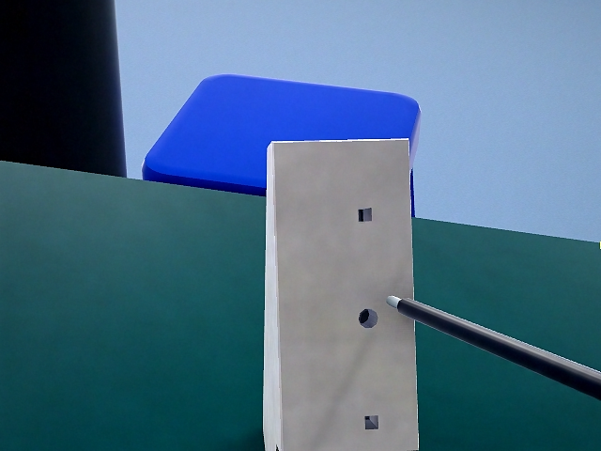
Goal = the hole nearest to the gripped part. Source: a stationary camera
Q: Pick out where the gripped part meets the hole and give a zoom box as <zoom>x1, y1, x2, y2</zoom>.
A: <zoom>340, 230, 450, 340</zoom>
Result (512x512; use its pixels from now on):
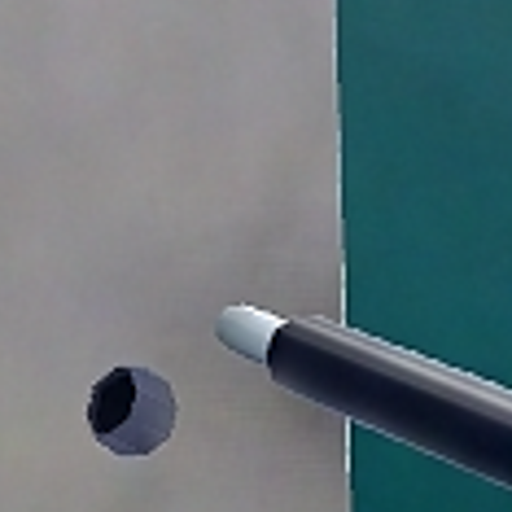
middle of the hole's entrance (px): (132, 411)
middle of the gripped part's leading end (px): (236, 326)
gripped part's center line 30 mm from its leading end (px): (458, 419)
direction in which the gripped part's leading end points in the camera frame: [-0.26, -0.07, 0.96]
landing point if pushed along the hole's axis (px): (227, 323)

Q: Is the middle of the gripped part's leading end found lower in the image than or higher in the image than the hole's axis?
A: higher

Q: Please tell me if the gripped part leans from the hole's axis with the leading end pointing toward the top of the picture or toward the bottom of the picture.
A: up

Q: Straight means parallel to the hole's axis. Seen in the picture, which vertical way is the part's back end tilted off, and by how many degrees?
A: Down, 5°

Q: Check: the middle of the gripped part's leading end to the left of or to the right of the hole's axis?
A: right

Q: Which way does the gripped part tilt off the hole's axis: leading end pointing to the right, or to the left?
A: left

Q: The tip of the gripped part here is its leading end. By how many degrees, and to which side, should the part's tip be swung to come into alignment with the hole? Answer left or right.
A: 9 degrees, right
